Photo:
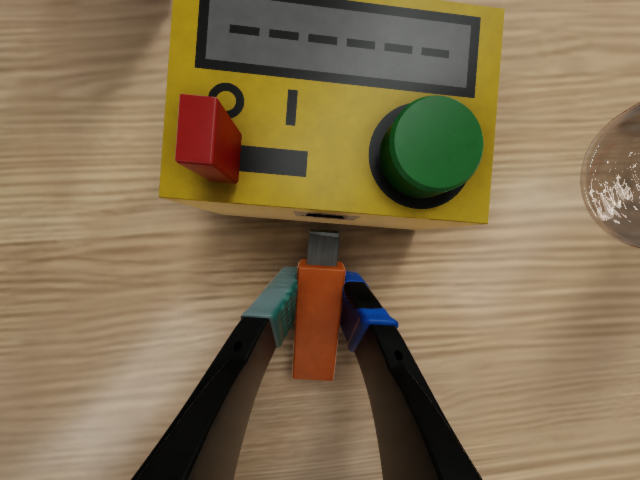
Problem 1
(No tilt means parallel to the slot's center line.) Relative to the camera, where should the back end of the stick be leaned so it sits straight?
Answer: Toward the camera

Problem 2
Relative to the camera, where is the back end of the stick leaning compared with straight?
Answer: Away from the camera

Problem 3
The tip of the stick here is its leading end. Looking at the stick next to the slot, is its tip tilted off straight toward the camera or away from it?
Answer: Its tip is tilted off toward the camera.
